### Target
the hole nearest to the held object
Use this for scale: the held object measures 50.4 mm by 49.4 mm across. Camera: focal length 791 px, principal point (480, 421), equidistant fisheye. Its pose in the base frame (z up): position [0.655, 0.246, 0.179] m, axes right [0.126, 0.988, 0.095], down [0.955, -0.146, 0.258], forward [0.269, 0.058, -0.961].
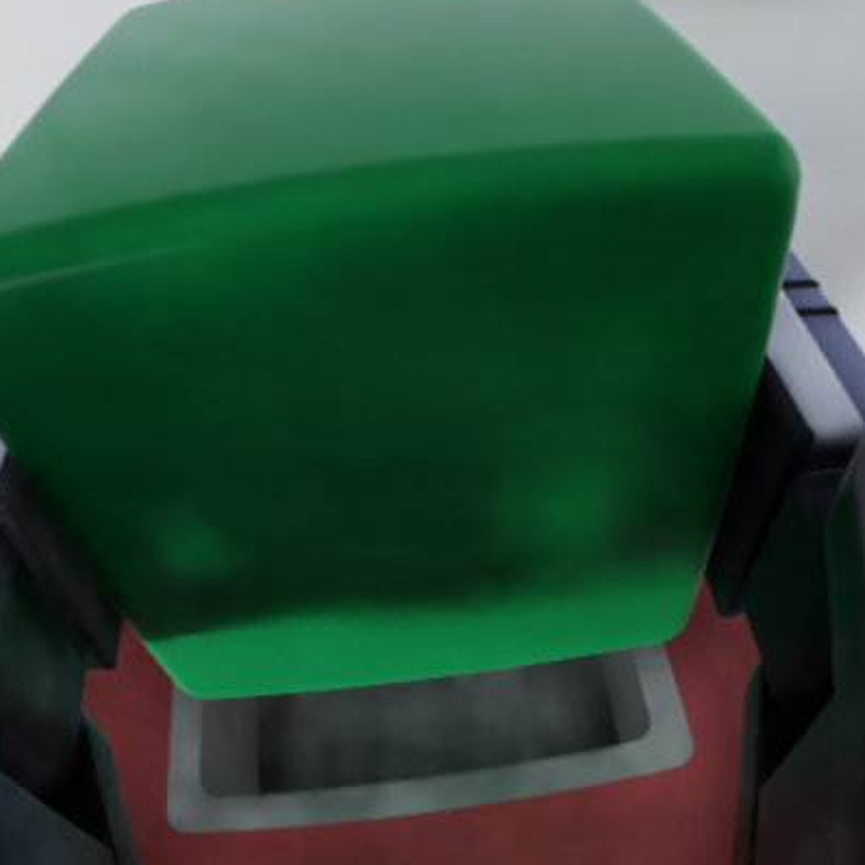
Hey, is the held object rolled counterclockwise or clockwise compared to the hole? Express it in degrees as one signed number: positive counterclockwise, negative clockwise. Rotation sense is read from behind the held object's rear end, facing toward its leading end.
-1

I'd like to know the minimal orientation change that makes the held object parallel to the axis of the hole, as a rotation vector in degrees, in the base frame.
[0, 0, 0]

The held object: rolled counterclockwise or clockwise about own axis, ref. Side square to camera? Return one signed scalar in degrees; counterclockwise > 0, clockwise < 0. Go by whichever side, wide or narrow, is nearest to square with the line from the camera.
-4

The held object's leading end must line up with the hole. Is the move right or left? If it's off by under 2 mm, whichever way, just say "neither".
Left

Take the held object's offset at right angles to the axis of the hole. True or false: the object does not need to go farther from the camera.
True

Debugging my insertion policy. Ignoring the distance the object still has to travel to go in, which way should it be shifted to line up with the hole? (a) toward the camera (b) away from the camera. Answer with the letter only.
a

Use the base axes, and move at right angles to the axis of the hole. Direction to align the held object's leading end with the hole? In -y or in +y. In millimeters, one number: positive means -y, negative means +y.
3.6

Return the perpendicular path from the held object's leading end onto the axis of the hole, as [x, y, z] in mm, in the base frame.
[1.8, -3.6, 3.1]

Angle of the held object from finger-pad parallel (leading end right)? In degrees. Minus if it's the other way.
3

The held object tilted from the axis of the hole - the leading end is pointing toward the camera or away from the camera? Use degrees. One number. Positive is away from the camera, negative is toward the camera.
0
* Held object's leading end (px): (414, 482)
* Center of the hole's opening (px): (402, 581)
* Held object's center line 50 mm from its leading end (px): (344, 37)
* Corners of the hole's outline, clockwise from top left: (221, 456), (560, 407), (657, 737), (199, 798)
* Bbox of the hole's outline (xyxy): [199, 407, 657, 798]
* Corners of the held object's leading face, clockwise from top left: (226, 365), (581, 320), (689, 645), (185, 706)
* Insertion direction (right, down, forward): [0.06, 0.70, 0.71]
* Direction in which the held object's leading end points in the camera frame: [0.05, 0.70, 0.71]
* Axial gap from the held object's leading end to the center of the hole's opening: 13.8 mm
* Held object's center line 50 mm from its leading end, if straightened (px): (337, 38)
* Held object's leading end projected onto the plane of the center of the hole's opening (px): (428, 553)
